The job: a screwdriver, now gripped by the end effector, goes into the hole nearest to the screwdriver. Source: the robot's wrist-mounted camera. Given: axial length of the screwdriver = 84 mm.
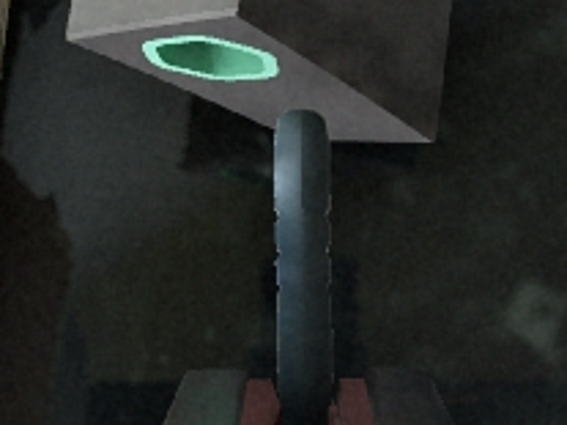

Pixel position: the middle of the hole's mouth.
(210, 59)
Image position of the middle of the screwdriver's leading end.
(301, 113)
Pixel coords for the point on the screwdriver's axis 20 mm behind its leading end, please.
(304, 339)
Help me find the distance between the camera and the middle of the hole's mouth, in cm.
8.2 cm
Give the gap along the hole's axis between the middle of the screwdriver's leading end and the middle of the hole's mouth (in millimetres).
5.2 mm
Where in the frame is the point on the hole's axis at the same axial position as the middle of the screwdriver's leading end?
(202, 112)
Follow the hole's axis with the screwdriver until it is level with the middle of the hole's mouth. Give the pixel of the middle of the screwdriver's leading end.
(308, 58)
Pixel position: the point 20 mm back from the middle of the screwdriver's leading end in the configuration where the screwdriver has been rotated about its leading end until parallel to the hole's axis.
(272, 338)
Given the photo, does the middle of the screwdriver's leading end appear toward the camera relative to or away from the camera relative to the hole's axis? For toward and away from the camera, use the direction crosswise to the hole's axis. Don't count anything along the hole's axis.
Toward
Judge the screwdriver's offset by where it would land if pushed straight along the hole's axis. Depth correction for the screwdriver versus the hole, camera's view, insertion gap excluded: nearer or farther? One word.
farther
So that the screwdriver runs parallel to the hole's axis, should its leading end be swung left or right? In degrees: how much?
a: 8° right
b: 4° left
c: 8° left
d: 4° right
a
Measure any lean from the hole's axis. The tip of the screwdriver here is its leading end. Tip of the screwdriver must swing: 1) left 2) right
2
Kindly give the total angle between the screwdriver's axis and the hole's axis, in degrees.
8°
